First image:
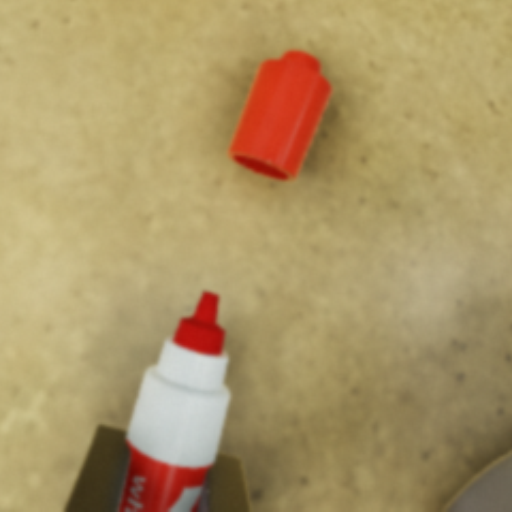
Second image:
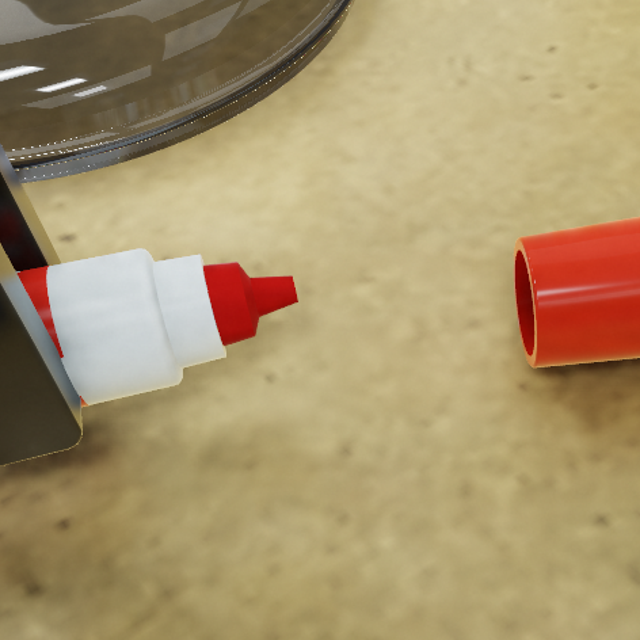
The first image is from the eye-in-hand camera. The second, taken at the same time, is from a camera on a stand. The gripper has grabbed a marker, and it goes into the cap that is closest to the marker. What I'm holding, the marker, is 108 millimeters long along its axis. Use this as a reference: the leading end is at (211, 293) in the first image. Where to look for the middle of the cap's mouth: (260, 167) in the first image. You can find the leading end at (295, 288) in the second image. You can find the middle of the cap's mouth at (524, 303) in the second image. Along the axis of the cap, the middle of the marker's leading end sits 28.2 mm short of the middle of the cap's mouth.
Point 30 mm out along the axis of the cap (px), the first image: (209, 299)
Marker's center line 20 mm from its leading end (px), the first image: (182, 403)
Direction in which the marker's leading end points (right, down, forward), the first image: [0.26, -0.93, 0.25]
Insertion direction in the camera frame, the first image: [0.37, -0.89, 0.25]
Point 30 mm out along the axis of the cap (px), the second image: (289, 334)
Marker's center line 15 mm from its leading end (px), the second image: (172, 315)
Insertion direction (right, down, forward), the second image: [0.99, -0.14, 0.04]
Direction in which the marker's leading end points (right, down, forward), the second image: [0.97, -0.23, 0.11]
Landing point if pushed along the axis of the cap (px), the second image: (524, 258)
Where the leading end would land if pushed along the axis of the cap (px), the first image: (262, 161)
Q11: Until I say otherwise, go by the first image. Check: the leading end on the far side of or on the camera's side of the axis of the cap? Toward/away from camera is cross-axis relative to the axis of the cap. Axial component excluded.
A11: Camera's side
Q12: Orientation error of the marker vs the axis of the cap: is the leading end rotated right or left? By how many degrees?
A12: 7° left
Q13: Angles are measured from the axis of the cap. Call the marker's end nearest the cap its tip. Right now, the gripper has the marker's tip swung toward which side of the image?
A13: Left
